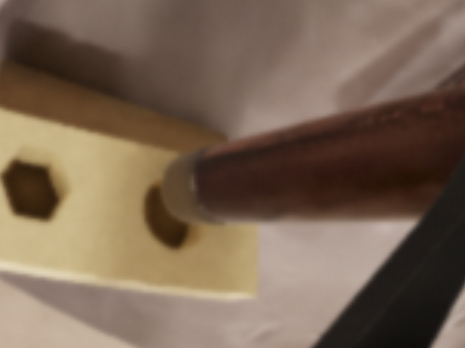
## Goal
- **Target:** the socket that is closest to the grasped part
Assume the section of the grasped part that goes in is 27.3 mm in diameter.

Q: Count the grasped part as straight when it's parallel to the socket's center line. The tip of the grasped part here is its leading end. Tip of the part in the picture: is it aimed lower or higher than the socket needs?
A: higher

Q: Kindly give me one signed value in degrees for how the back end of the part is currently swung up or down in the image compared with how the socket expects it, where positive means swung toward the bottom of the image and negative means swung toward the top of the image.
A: +7°

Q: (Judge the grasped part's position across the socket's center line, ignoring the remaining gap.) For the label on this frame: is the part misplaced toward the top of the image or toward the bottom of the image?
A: Top
